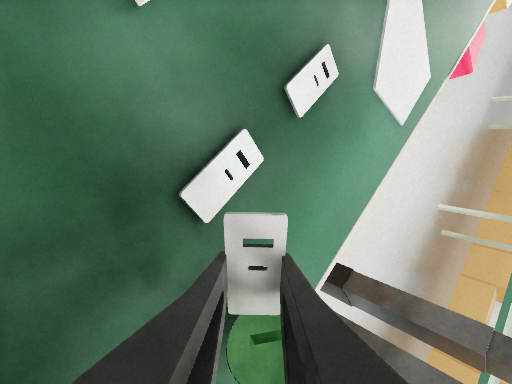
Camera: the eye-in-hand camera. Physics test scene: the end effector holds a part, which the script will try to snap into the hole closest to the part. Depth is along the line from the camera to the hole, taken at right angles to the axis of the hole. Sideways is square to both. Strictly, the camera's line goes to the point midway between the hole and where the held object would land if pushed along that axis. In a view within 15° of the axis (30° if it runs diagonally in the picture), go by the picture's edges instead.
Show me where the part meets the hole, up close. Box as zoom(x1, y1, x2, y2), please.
zoom(110, 170, 310, 370)
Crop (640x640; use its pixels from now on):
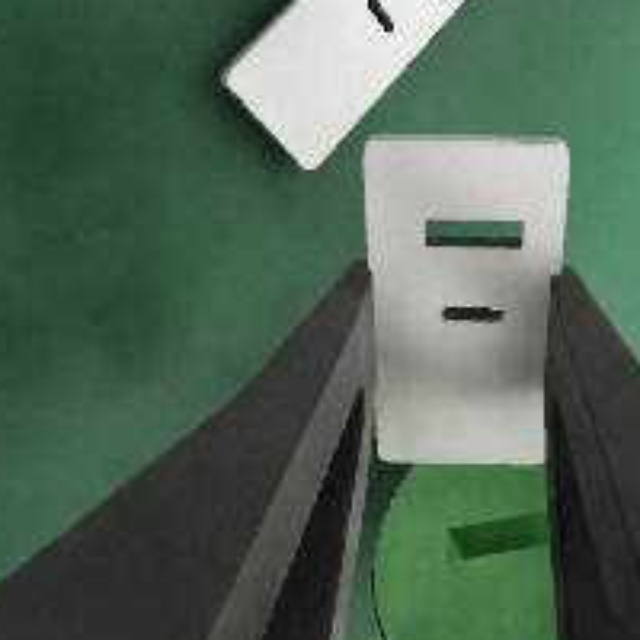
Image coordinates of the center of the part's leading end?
(462, 457)
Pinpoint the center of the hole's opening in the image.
(531, 530)
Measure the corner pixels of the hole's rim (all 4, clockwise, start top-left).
(447, 528), (616, 497), (620, 531), (446, 562)
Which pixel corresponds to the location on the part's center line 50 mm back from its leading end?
(466, 146)
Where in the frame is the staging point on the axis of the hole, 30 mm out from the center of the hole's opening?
(465, 392)
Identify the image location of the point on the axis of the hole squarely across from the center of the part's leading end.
(493, 451)
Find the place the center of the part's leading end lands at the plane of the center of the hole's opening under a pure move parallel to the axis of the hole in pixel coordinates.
(501, 534)
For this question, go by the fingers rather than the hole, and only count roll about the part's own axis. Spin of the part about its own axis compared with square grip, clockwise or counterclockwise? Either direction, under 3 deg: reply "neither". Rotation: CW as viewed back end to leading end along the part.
neither
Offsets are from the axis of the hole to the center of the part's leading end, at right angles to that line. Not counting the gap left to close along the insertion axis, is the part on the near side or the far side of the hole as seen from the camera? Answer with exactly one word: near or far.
far
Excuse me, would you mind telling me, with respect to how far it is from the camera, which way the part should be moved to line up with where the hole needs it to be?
Nearer the camera
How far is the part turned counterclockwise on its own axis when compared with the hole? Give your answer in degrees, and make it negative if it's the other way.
1
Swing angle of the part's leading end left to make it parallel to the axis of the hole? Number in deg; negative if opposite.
-18
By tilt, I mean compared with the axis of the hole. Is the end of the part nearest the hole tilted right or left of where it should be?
left
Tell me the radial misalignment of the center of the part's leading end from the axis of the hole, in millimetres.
4.5 mm
